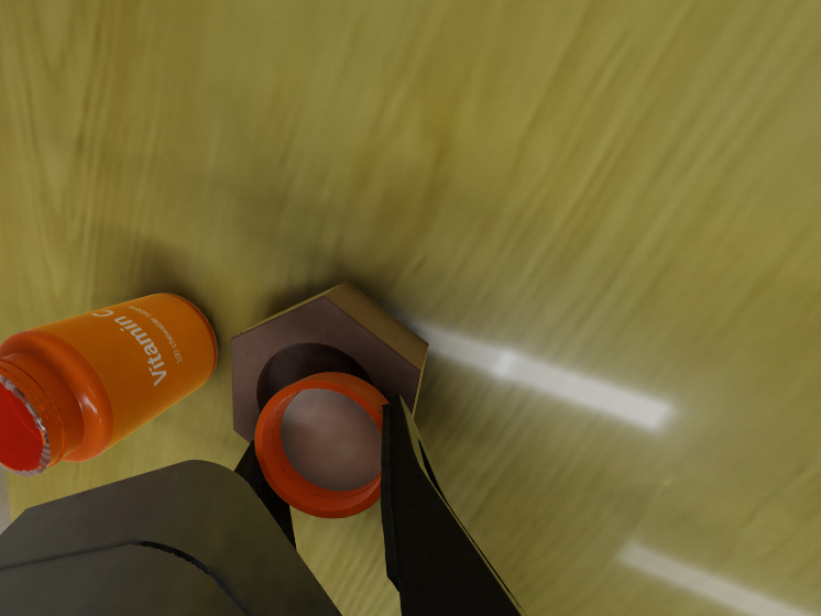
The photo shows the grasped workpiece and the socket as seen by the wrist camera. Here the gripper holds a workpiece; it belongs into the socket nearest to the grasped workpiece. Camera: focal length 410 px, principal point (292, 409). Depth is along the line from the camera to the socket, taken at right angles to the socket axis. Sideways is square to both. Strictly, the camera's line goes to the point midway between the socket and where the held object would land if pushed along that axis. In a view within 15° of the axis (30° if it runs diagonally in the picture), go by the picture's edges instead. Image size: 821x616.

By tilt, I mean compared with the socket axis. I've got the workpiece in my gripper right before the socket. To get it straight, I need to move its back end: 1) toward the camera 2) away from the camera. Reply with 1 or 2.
2
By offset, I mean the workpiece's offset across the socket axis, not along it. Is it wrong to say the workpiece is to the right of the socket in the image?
No
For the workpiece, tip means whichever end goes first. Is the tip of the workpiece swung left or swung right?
It's swung right.
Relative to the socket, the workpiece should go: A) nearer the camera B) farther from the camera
A
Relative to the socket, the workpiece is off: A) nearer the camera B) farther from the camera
B
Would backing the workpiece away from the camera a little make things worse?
Yes
